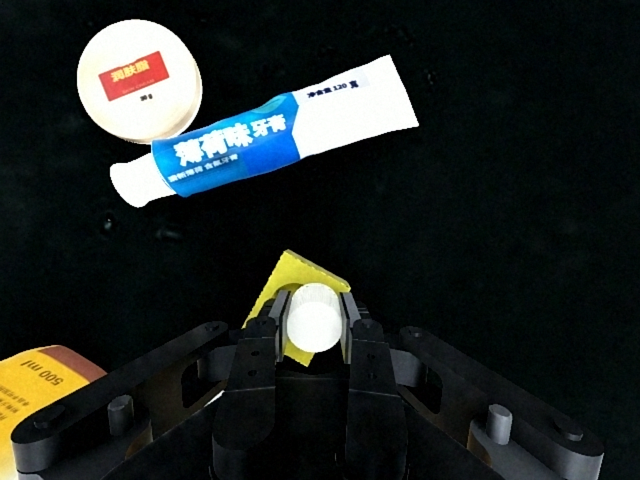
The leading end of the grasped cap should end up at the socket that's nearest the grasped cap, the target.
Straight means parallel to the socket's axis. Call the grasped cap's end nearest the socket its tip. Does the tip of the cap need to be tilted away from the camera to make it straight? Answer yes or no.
yes
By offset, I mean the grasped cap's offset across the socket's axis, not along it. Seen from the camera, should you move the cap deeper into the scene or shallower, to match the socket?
Deeper
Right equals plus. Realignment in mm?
-12.3 mm
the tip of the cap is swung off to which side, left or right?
left
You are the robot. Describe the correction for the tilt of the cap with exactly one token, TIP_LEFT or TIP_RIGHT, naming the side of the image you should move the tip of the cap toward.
TIP_RIGHT
